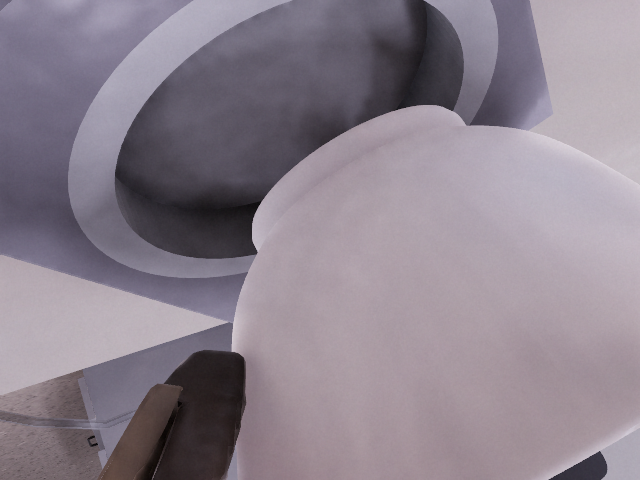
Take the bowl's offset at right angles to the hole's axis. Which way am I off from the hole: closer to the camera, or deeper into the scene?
Deeper into the scene.

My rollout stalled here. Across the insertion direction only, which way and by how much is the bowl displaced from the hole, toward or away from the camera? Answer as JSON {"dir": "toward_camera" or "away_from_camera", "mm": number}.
{"dir": "away_from_camera", "mm": 14.6}

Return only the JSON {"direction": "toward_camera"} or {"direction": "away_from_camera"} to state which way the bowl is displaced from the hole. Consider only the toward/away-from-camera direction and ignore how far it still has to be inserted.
{"direction": "away_from_camera"}

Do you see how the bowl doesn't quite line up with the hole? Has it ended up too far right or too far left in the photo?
It's ended up too far right.

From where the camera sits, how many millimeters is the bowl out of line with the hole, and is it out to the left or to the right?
7.3 mm, to the right

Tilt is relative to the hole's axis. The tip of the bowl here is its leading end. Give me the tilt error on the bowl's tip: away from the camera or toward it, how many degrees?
Toward the camera, 9°

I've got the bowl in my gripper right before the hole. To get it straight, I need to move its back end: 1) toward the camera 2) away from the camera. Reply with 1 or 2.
1

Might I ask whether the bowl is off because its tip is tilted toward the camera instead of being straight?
Yes
